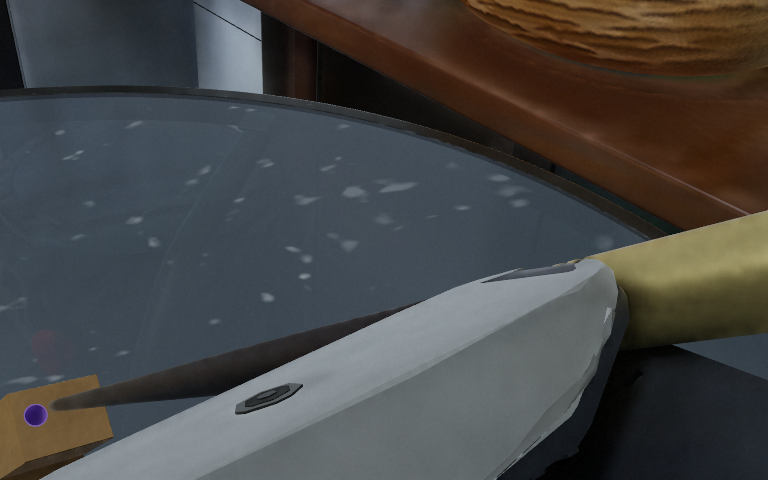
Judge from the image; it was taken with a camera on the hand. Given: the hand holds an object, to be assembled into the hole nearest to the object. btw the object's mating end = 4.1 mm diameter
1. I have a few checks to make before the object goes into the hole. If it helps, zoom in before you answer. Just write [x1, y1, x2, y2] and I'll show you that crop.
[0, 370, 110, 480]
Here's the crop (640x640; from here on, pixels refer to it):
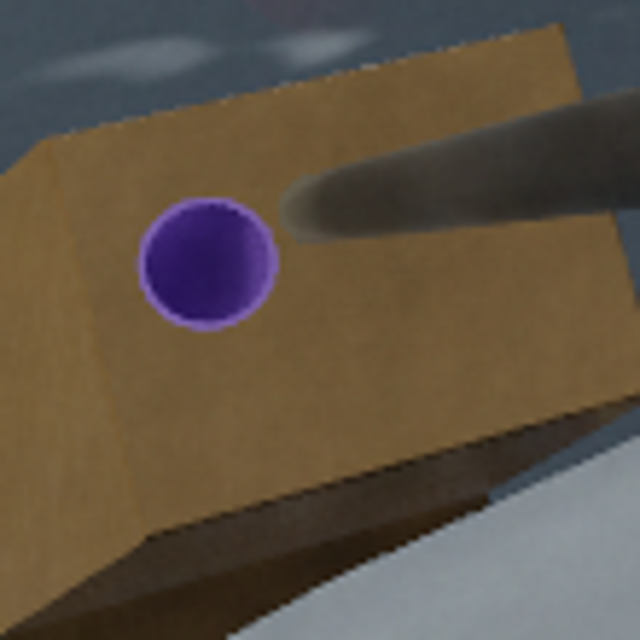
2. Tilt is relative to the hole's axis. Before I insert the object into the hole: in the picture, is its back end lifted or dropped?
Dropped
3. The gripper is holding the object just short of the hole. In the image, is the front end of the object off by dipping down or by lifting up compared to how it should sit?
up
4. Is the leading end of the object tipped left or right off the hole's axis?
Right
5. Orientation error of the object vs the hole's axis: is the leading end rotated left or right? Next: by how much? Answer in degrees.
Right, 2.1 degrees
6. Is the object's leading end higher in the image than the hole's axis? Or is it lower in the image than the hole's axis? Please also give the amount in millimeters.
Lower, 3.6 mm
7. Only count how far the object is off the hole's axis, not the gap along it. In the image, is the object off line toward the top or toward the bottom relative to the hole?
Toward the bottom
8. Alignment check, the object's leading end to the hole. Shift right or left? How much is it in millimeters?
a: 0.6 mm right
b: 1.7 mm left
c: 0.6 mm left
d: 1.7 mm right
d
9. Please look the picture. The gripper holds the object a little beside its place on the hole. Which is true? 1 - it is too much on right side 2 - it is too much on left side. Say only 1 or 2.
2
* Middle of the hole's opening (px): (208, 263)
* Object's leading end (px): (310, 209)
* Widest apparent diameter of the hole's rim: 125 px
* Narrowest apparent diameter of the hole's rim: 117 px
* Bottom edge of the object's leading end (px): (300, 244)
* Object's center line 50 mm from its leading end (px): (593, 155)
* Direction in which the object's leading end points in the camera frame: [-0.59, 0.22, 0.78]
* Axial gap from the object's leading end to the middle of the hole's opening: 24.2 mm
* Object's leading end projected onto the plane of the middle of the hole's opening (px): (163, 319)
